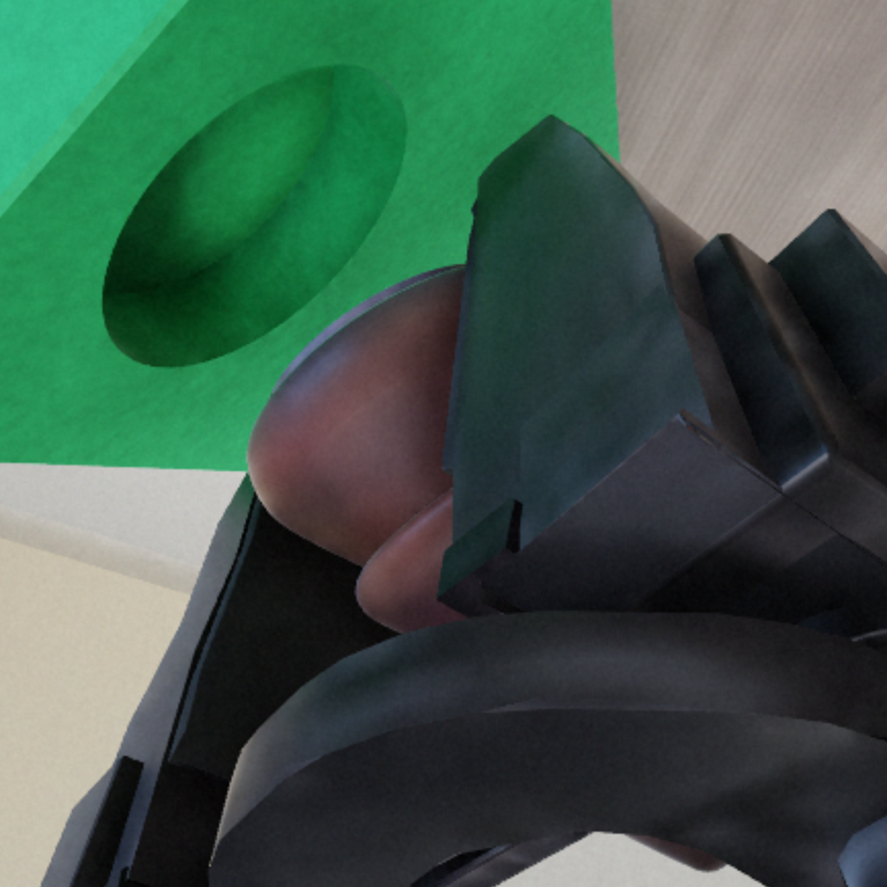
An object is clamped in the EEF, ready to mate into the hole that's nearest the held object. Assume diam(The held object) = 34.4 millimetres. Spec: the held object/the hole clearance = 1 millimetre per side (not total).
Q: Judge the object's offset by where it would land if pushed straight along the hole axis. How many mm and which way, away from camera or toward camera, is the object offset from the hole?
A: 2.8 mm away from the camera.

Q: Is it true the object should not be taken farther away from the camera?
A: Yes

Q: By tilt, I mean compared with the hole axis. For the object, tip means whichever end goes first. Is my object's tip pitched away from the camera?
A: Yes.

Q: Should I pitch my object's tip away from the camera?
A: No.

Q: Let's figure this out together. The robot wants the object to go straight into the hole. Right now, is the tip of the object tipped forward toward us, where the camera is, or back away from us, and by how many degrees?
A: Back away from us, 6.0 degrees.

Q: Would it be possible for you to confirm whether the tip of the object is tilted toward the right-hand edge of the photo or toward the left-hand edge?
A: It is tilted toward the right-hand edge.
